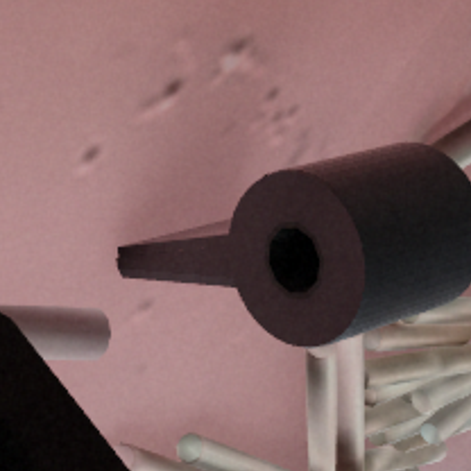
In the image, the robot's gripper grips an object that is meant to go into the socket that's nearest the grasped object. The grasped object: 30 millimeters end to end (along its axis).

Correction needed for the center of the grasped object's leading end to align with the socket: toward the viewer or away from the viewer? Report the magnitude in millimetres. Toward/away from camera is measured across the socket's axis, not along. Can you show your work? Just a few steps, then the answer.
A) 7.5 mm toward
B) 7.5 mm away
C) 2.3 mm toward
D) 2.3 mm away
Leading end at x=97, y=334, socket at x=293, y=260
Gap along the axis ≈ 36.0 mm
Pushed straight in, it lands at x=347, y=259
Its miss has a component of 52.2 px toward the viewer
Scale that way ≈ 6.93 px/mm
Offset = 52.2 / 6.93 = 7.5 mm
Final answer: B
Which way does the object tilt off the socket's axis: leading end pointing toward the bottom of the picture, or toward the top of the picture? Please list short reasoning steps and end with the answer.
Leading end at x=97, y=334
10 mm back along its center line: x=8, y=332
If it were straight, that would be at x=13, y=358
The difference has a component of 27.2 px toward the top of the picture
At about 11.27 px/mm, that's 27.2 / 11.27 = 2.4 mm
Its rear end leans asin(2.4 / 10) = 14° that way, so its leading end points toward the bottom of the picture
Final answer: down
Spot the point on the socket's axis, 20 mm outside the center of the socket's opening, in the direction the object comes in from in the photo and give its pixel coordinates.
x=164, y=297
